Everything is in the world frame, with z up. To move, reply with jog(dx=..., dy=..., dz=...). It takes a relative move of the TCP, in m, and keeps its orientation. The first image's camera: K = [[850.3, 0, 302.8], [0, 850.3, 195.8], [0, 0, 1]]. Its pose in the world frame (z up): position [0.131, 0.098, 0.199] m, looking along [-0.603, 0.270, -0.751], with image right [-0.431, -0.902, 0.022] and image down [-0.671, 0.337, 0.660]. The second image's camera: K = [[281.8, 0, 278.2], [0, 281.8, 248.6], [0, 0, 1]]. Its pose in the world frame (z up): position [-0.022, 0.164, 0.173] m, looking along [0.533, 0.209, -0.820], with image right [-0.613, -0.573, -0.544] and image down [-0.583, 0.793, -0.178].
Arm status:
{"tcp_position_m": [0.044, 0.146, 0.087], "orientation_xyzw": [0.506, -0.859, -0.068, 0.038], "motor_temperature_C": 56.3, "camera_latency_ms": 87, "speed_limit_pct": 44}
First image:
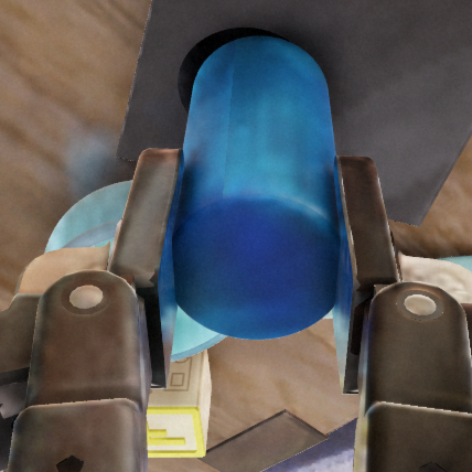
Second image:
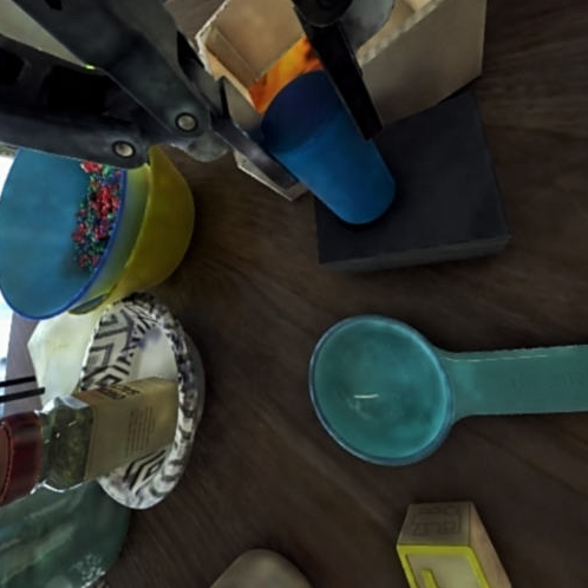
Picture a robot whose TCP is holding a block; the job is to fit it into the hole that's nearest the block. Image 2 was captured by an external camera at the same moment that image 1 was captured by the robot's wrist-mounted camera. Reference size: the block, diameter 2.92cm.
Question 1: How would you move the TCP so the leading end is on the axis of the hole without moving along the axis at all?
jog(dx=0.002, dy=0.003, dz=0.000)

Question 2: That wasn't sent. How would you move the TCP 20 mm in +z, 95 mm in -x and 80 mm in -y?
jog(dx=-0.095, dy=-0.080, dz=0.020)
